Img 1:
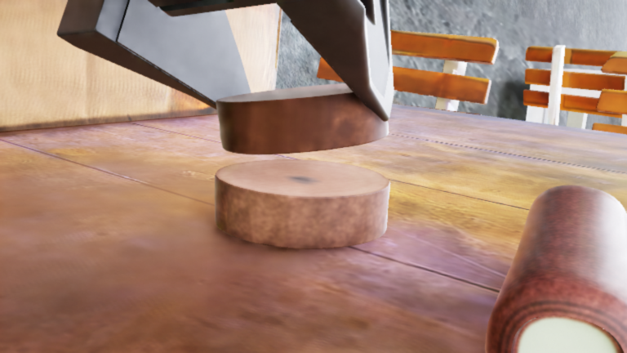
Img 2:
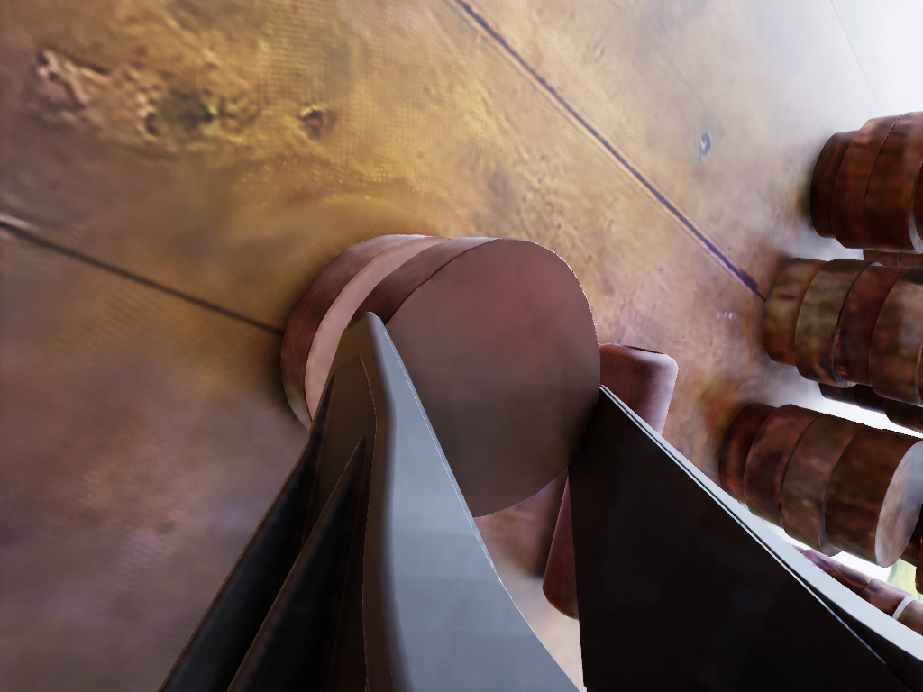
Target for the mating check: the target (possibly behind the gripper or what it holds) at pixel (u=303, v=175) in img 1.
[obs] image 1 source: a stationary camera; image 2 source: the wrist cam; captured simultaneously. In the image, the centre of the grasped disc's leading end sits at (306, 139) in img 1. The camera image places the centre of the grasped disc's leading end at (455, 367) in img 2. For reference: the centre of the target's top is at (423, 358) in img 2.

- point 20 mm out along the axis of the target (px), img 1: (306, 125)
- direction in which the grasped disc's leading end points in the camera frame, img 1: [0.09, 0.98, 0.20]
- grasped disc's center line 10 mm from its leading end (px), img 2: (474, 377)
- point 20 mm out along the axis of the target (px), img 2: (466, 375)
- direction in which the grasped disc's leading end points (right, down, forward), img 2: [-0.46, -0.22, 0.86]
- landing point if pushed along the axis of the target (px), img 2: (424, 355)
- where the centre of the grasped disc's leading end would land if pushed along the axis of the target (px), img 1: (304, 175)
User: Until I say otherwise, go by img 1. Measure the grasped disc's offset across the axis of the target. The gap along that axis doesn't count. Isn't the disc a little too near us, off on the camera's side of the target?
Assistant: No
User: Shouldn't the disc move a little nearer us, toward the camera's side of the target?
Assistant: Yes
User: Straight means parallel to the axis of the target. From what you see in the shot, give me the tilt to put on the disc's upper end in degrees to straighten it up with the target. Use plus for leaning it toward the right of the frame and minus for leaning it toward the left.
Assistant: 9°
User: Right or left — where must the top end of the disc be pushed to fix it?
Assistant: It must be pushed to the right.
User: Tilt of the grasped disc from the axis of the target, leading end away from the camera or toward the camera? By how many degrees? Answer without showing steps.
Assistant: toward, 1°
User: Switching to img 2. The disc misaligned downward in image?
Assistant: No
